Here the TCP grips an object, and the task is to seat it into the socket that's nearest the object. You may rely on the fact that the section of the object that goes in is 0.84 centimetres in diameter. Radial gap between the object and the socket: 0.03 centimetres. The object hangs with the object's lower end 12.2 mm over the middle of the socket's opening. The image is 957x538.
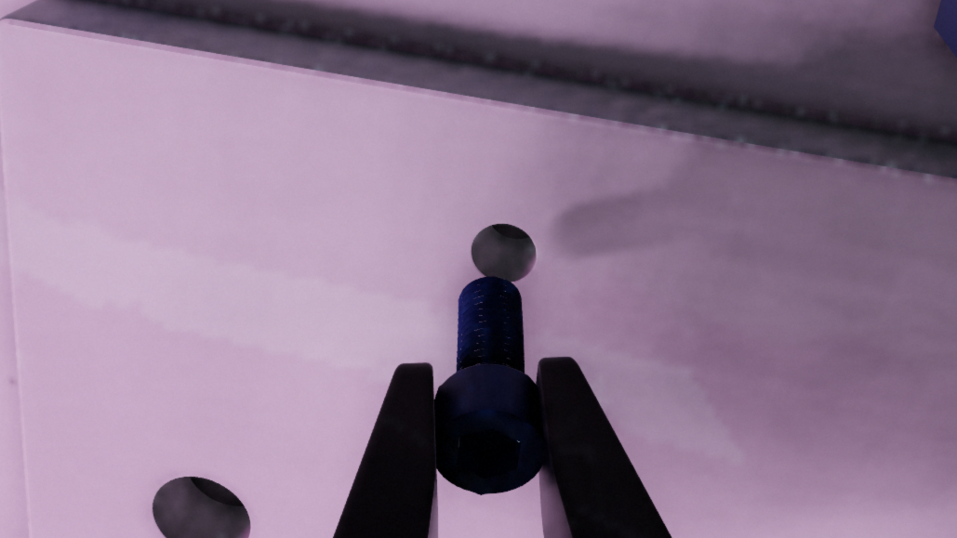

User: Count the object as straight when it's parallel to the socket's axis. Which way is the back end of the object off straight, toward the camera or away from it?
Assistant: Away from the camera, by 5°.
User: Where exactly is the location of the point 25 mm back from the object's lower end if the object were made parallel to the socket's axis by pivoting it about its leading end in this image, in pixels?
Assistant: (456, 408)
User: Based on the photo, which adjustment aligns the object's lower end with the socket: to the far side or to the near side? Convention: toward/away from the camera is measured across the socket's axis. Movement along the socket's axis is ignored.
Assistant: Near side
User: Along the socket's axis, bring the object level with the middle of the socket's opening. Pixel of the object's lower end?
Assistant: (502, 257)
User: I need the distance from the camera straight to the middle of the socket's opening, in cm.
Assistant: 16.0 cm
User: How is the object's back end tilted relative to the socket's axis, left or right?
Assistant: Right
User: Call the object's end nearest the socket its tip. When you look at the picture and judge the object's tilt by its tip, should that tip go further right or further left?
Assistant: The tip should go further right.
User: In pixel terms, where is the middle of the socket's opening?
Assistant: (503, 253)
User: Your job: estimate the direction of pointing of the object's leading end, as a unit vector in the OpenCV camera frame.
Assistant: [0.01, -0.53, 0.85]
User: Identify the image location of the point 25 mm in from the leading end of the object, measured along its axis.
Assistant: (489, 430)
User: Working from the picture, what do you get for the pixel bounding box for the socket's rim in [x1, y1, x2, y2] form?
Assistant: [472, 224, 535, 282]
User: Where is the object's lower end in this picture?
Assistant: (490, 299)
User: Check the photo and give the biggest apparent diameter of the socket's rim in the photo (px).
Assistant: 64 px
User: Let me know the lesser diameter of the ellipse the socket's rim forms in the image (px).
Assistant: 56 px
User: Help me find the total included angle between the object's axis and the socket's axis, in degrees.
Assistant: 11 degrees
